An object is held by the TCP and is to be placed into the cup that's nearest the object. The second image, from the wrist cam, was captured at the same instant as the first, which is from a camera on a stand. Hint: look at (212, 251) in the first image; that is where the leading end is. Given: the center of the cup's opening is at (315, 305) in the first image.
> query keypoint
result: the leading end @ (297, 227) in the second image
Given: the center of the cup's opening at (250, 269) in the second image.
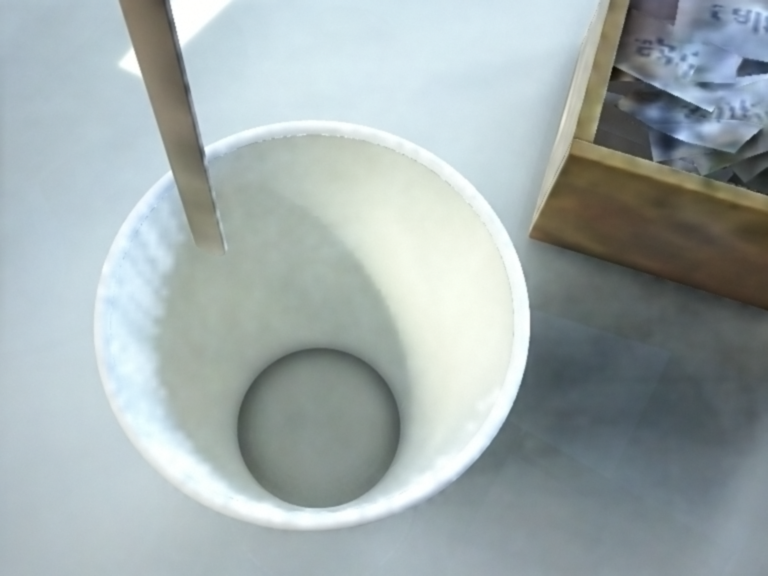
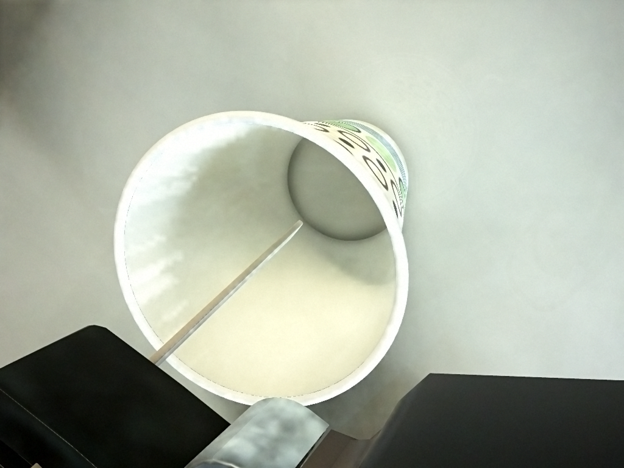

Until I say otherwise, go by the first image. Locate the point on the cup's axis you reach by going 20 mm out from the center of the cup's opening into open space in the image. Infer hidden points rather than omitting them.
(313, 267)

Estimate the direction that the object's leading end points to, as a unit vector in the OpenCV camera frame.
[-0.07, 0.37, 0.93]

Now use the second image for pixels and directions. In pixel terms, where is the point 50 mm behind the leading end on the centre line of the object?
(219, 301)

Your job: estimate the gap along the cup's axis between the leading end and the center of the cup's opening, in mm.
6.1 mm

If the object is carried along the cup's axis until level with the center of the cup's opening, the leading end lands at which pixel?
(304, 220)

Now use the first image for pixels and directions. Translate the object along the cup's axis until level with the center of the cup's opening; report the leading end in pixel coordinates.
(216, 264)

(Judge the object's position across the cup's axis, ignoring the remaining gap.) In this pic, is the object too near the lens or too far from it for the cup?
Too far

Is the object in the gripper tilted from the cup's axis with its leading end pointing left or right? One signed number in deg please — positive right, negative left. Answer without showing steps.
0

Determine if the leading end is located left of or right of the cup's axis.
left

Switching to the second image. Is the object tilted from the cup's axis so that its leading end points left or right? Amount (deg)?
0 deg
